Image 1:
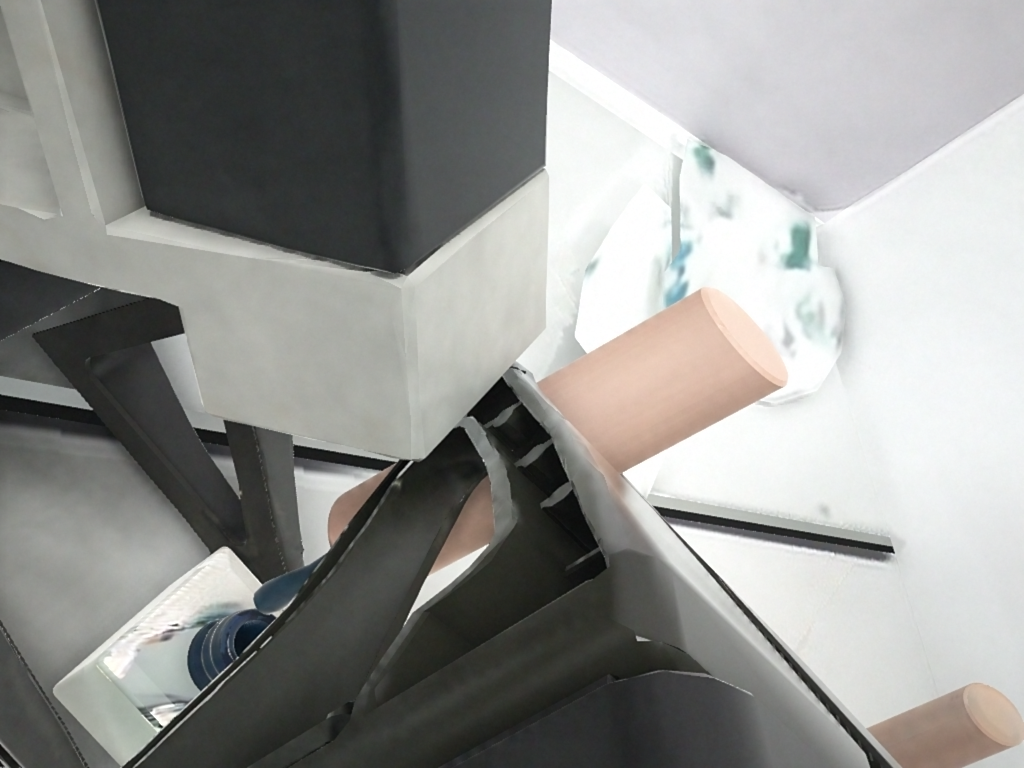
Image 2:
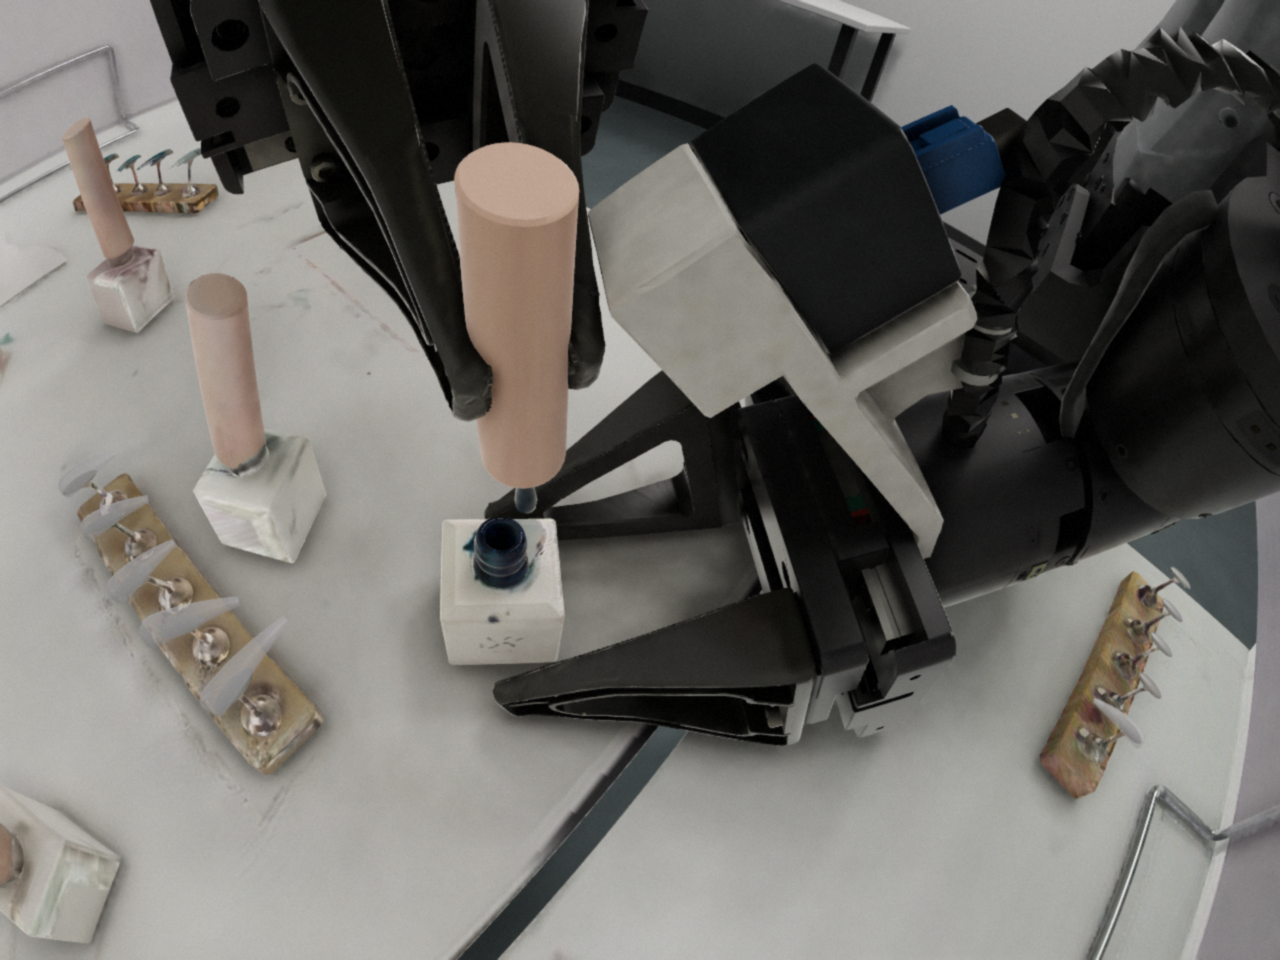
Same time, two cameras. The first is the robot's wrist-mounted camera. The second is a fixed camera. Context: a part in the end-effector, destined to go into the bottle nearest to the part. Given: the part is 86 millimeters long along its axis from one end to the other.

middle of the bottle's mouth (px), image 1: (258, 642)
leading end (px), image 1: (261, 603)
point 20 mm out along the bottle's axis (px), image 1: (316, 612)
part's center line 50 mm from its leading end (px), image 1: (504, 468)
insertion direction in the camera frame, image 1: [-0.61, 0.41, 0.67]
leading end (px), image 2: (526, 506)
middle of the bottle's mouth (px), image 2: (500, 534)
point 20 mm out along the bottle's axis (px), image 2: (501, 479)
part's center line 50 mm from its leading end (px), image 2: (520, 369)
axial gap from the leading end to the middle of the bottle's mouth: 10.3 mm
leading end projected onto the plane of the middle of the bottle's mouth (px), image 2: (524, 533)
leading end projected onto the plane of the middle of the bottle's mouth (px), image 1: (233, 619)
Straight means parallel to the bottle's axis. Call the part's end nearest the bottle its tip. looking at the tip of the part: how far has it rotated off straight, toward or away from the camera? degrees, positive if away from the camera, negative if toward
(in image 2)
+13°
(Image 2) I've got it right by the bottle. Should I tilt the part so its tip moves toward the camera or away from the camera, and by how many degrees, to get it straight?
Tip toward the camera, 13°
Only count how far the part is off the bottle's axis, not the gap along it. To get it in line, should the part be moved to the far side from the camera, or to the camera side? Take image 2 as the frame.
To the camera side, 0.7 mm.
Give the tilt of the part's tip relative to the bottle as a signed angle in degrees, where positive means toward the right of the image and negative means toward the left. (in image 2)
+3°
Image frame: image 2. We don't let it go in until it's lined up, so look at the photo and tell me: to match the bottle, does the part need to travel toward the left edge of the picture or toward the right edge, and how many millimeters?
Toward the left edge, 5.5 mm
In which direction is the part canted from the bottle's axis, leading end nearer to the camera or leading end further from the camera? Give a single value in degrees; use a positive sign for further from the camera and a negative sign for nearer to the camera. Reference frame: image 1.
-13
